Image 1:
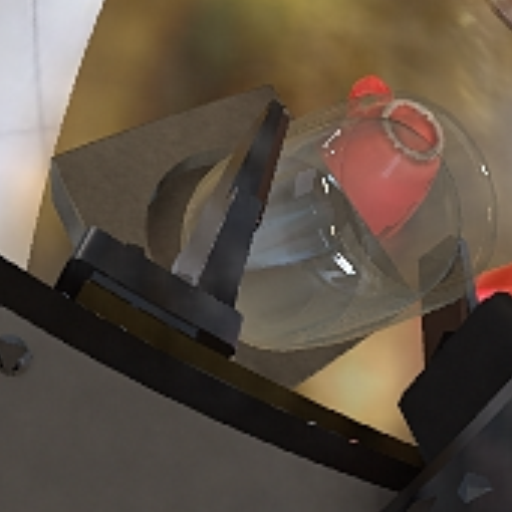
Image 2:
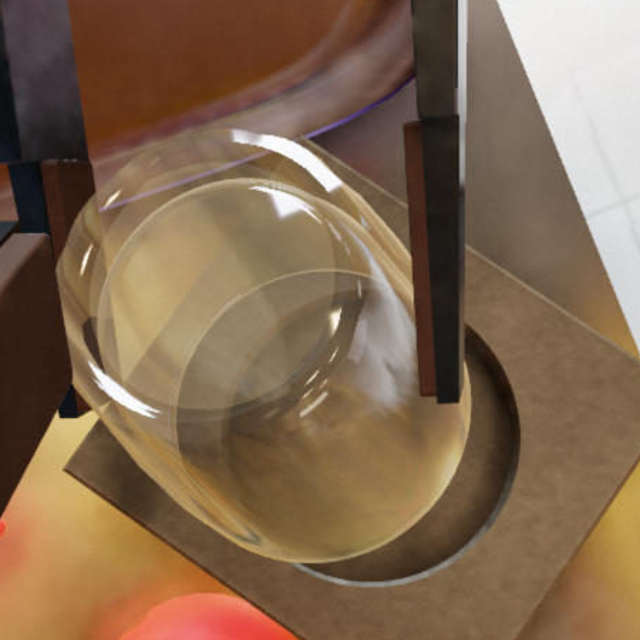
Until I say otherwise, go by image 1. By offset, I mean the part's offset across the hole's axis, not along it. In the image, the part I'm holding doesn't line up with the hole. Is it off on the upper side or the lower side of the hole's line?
lower
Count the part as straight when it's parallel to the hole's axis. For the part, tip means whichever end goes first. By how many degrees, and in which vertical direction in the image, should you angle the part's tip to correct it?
13° down
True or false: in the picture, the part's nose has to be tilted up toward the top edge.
False
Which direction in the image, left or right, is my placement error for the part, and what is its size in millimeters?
Right, 11.1 mm
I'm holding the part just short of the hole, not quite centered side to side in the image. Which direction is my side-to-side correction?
Leftward.
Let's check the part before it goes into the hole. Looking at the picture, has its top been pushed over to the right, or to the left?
Right
